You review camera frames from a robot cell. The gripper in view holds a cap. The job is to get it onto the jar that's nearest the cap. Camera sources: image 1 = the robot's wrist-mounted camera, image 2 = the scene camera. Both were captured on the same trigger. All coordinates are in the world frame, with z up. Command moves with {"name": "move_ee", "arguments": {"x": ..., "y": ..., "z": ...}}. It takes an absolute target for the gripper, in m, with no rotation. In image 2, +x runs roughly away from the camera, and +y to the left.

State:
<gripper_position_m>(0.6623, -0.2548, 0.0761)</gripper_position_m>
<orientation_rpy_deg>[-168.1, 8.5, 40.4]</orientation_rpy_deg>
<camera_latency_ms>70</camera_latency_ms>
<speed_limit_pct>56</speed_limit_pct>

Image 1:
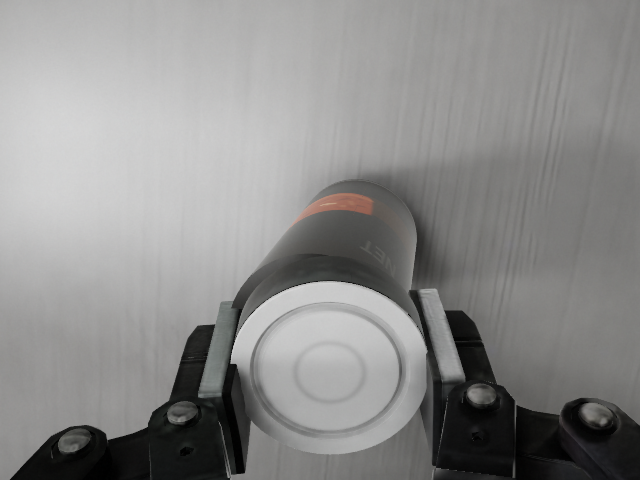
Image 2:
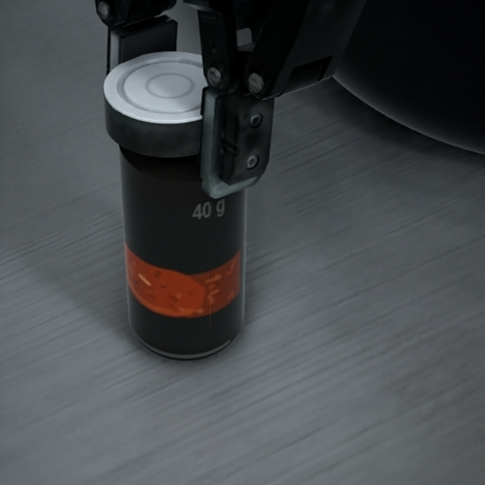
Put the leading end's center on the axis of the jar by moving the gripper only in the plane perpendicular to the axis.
{"name": "move_ee", "arguments": {"x": 0.6599, "y": -0.2586, "z": 0.0761}}

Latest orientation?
[-168.1, 8.5, 40.4]

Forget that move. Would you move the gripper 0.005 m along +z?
{"name": "move_ee", "arguments": {"x": 0.6623, "y": -0.2548, "z": 0.0811}}
